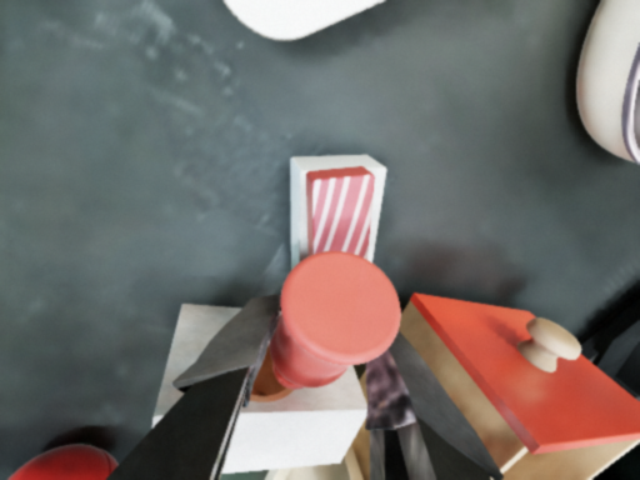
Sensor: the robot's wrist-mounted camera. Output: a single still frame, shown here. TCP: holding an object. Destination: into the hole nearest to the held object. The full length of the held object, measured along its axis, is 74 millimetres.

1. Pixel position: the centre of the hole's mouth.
x=262, y=365
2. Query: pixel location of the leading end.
x=295, y=365
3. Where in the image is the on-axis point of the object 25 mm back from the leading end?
x=306, y=350
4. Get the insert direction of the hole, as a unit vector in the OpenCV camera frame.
[-0.28, 0.86, 0.43]
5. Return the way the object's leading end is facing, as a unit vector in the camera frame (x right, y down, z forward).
[-0.24, 0.55, 0.80]
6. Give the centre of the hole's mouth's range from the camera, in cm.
15.1 cm
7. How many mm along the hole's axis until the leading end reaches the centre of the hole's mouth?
5.8 mm
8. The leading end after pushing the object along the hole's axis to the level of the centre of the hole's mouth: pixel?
x=292, y=373
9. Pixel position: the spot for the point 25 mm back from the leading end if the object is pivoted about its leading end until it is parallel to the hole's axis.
x=310, y=323
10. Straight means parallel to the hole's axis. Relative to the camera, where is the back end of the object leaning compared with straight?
Toward the camera
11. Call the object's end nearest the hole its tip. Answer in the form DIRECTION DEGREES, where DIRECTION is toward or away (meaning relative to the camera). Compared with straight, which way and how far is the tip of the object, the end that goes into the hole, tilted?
away 28
